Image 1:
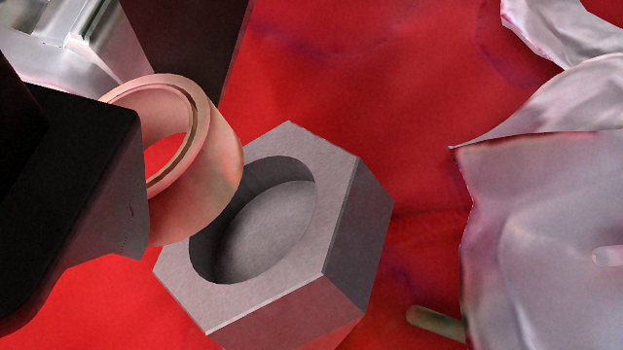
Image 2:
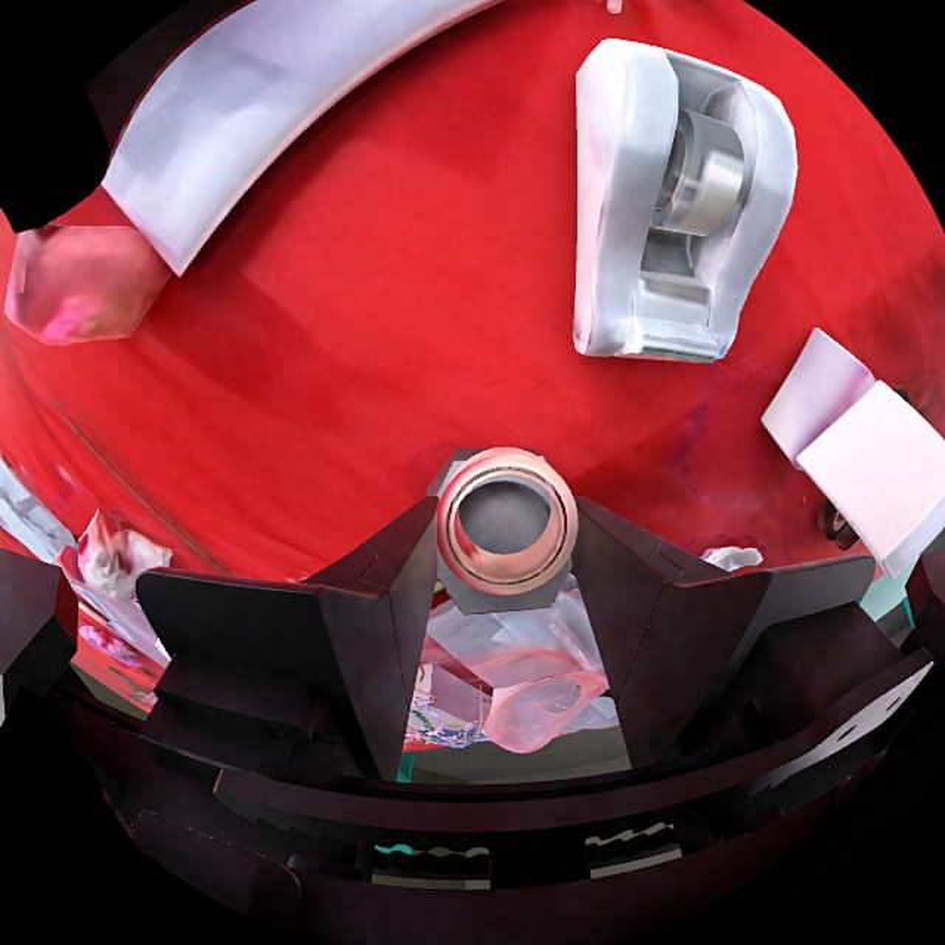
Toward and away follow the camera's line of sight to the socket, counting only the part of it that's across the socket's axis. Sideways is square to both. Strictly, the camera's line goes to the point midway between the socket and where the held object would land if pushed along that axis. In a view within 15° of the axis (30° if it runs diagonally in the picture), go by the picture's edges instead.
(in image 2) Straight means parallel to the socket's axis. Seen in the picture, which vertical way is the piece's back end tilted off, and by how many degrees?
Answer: Down, 13°

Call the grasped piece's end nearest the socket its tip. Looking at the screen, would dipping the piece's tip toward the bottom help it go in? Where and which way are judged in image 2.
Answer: Yes

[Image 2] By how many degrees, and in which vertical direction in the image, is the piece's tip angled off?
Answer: 13° up

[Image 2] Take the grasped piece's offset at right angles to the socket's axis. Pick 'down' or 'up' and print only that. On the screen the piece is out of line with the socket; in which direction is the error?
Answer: up

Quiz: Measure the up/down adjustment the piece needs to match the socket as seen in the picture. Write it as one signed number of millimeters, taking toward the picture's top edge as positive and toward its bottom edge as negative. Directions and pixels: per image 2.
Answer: -9 mm

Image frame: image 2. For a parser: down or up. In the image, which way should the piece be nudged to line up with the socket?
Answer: down

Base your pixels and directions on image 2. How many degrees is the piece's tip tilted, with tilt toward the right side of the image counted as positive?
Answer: 4°

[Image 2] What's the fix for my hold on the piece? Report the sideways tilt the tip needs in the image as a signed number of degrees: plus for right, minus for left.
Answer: -4°

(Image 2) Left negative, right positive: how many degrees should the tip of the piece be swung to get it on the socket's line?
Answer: -4°

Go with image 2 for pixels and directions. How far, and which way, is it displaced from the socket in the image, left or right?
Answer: 2 mm left

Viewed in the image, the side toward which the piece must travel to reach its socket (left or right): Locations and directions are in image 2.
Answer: Right
